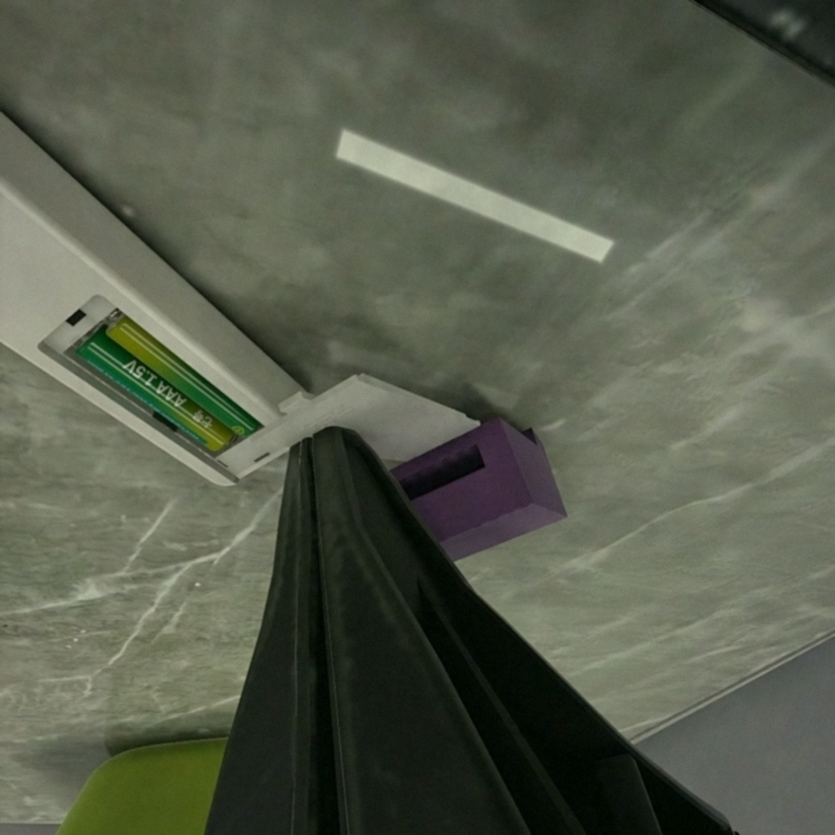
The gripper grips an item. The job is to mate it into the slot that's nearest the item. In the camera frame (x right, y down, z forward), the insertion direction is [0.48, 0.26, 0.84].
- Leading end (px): (442, 441)
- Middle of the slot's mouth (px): (436, 476)
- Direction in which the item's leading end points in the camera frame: [0.43, 0.13, 0.89]
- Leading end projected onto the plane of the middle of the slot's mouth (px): (445, 443)
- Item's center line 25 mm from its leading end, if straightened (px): (396, 418)
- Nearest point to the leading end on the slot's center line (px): (433, 475)

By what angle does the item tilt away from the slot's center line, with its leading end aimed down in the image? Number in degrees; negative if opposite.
-6

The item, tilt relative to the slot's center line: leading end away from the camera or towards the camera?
Away
